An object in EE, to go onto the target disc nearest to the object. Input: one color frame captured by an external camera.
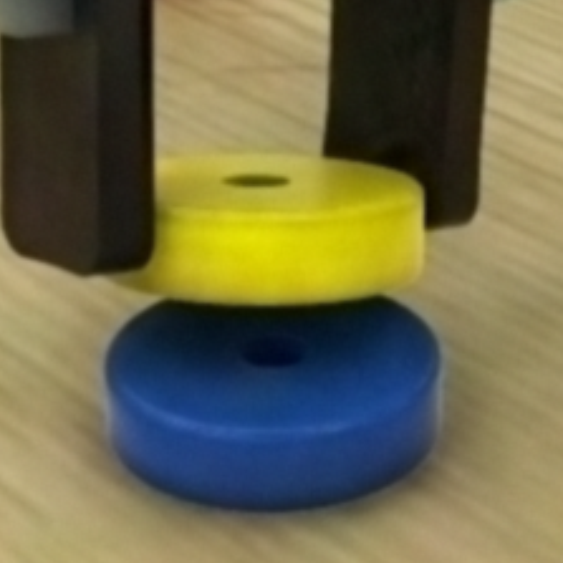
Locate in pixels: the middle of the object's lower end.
[256, 271]
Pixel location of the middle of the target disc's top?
[271, 349]
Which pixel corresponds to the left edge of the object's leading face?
[90, 269]
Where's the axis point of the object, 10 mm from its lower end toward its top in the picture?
[257, 182]
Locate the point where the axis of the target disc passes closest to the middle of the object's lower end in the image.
[270, 294]
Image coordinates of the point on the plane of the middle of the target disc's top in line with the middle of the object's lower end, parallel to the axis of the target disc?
[257, 325]
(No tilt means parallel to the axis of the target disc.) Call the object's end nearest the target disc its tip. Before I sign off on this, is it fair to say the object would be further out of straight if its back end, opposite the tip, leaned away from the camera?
Yes
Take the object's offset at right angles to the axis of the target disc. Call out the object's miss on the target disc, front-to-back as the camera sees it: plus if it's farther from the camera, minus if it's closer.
+5.7 mm
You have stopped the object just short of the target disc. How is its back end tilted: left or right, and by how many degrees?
Right, 2.4°
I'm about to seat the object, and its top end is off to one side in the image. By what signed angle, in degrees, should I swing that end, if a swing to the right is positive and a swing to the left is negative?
-2.4°
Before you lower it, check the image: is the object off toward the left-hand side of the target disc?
Yes
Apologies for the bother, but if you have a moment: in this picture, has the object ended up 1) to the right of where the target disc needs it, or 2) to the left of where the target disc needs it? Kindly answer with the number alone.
2
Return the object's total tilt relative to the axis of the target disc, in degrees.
15.1°
